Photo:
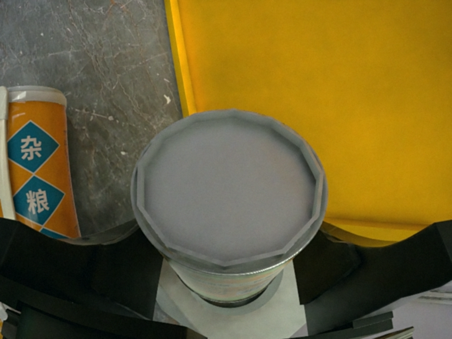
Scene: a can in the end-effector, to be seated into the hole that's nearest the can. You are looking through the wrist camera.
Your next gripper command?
Swing the can's tail end 6° right and 19° down in the image, pivoting on its leading end. Shift the can 9.4 mm right and 17.3 mm down in the image. Then push it straight in.

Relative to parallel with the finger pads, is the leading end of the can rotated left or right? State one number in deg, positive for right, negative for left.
-1
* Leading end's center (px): (226, 245)
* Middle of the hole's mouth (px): (235, 267)
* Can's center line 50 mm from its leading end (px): (228, 212)
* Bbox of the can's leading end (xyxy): [170, 197, 282, 302]
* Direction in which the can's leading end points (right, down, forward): [-0.01, 0.61, 0.79]
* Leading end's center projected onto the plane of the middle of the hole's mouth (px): (223, 245)
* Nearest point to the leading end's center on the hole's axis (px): (240, 270)
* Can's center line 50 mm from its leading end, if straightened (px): (240, 247)
